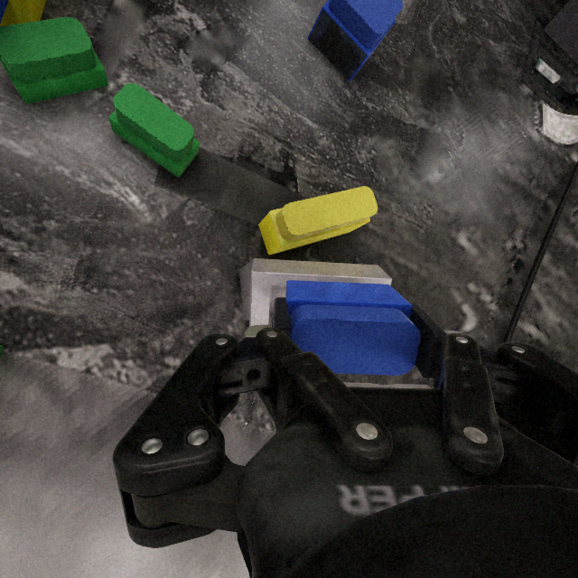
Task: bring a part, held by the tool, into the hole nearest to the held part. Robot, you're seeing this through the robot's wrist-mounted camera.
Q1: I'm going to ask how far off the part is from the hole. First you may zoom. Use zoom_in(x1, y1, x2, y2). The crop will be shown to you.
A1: zoom_in(230, 170, 460, 400)
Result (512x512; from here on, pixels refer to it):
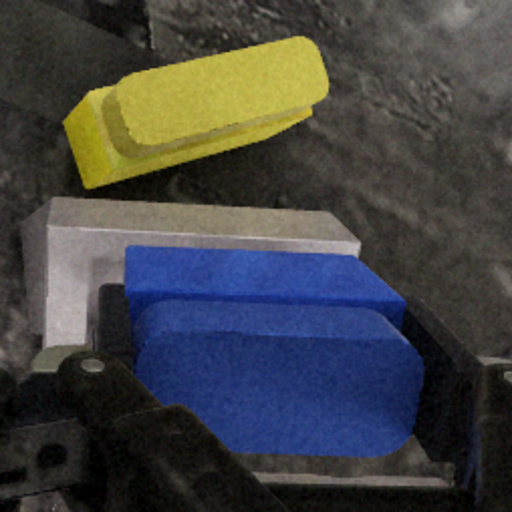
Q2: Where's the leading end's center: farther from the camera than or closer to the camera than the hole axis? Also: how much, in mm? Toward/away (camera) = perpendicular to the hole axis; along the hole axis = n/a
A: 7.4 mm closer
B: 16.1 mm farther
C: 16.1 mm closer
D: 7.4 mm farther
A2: A
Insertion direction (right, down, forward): [-0.04, -0.35, 0.93]
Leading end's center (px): (236, 303)
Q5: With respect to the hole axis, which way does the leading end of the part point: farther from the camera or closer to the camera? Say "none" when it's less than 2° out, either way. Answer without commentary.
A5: Farther
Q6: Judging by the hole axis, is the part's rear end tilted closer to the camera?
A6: Yes
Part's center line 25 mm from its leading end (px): (251, 338)
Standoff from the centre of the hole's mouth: 20.1 mm
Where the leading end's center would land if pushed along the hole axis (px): (224, 276)
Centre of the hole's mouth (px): (192, 310)
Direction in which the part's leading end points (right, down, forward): [-0.01, -0.28, 0.96]
